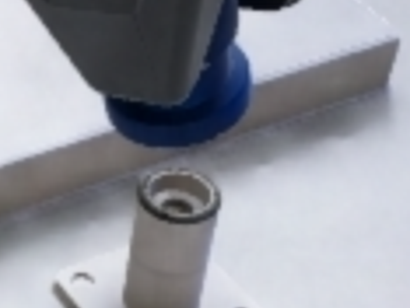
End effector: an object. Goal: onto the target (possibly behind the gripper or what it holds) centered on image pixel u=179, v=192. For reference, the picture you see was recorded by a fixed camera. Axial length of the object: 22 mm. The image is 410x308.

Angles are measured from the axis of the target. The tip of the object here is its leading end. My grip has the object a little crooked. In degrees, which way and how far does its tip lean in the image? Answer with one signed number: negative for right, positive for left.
-13°
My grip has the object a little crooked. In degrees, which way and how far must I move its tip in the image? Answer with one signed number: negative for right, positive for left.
13°
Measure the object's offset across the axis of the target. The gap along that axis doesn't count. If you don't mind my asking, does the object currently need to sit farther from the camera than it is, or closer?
closer
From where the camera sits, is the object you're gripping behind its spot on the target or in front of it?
Behind
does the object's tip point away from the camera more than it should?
yes
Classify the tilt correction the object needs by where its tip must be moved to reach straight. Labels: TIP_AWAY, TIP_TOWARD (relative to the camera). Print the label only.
TIP_TOWARD
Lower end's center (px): [178, 99]
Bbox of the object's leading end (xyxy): [105, 49, 252, 152]
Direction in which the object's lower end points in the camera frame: [0.22, 0.61, 0.76]
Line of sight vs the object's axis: 46°
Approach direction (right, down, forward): [-0.03, 0.71, 0.70]
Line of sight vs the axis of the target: 50°
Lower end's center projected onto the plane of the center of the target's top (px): [165, 180]
